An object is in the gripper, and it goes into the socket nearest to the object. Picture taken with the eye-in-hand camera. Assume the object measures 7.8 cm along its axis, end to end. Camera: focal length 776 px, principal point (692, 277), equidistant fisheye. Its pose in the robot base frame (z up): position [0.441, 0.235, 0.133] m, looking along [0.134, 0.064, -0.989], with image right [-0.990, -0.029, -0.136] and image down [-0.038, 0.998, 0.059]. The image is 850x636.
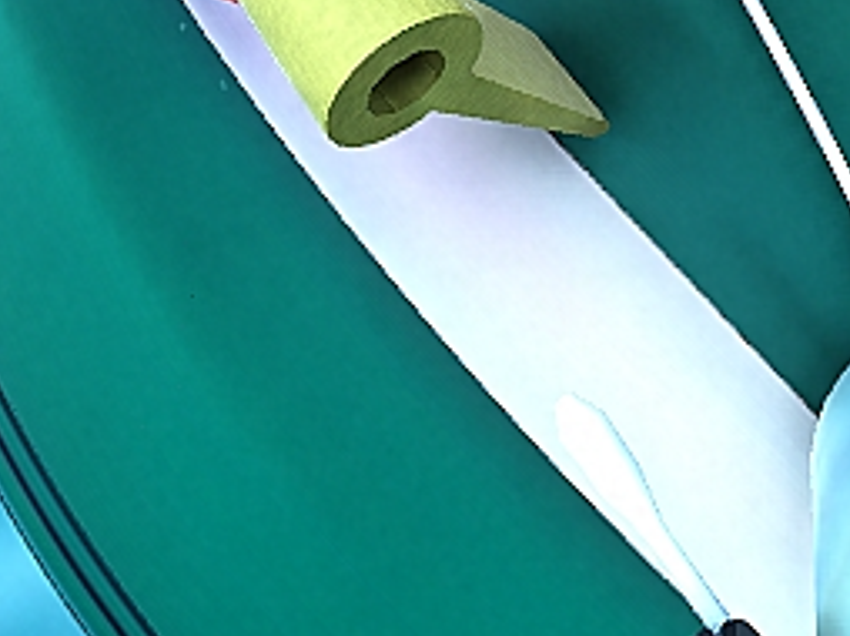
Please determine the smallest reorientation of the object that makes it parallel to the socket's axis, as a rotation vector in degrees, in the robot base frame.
[-1, -1, 6]
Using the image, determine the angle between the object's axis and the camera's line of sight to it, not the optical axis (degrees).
90 deg
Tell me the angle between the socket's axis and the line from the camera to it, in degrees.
63 deg
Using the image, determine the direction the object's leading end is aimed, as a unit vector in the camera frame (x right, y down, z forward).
[-0.55, -0.83, 0.04]
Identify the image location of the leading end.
(562, 397)
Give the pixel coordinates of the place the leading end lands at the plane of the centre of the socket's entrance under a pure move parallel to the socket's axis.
(360, 129)
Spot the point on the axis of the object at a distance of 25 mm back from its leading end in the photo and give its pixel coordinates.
(712, 613)
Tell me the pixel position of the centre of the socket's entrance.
(406, 83)
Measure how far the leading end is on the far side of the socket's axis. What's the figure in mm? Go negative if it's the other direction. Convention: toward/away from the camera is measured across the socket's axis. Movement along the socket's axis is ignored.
2.0
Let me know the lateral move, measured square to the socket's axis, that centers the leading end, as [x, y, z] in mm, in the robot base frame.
[-5.0, -4.4, -0.2]
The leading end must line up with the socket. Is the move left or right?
Right
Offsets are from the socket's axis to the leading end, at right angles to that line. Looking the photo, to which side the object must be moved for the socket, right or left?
Right
